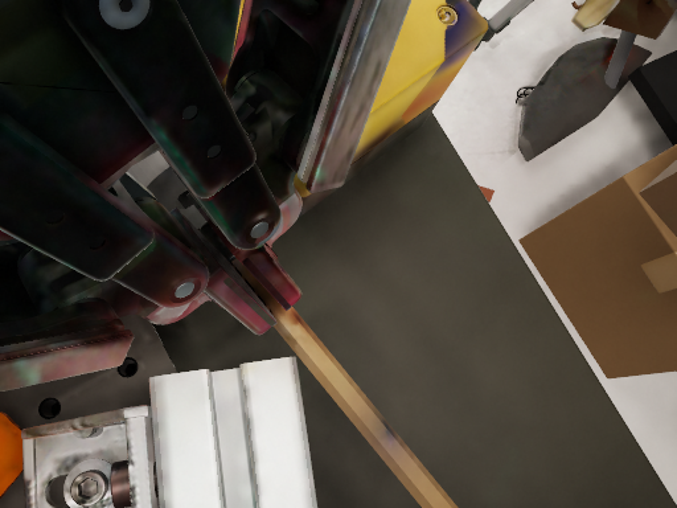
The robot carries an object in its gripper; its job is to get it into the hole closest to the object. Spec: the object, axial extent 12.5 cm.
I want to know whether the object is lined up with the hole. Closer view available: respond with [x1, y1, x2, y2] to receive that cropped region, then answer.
[140, 170, 280, 310]
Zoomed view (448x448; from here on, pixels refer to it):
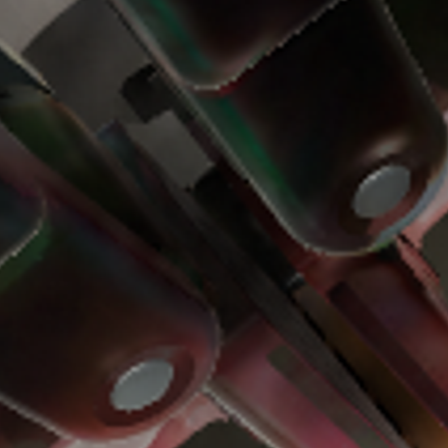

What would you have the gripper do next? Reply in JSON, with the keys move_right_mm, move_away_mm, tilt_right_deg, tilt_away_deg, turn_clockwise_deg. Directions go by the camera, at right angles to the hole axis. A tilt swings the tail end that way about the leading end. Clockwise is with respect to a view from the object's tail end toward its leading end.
{"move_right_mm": 0.2, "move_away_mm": -8.6, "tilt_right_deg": -2, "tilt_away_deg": -16, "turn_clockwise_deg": 0}

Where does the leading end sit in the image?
(215, 173)

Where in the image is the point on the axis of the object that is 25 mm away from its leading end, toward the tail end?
(397, 397)

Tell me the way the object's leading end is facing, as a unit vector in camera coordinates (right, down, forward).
[-0.64, -0.76, 0.07]

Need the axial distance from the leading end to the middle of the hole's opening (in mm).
4.7 mm

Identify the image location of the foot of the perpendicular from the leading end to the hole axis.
(185, 129)

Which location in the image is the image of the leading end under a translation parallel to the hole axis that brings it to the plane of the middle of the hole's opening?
(186, 135)
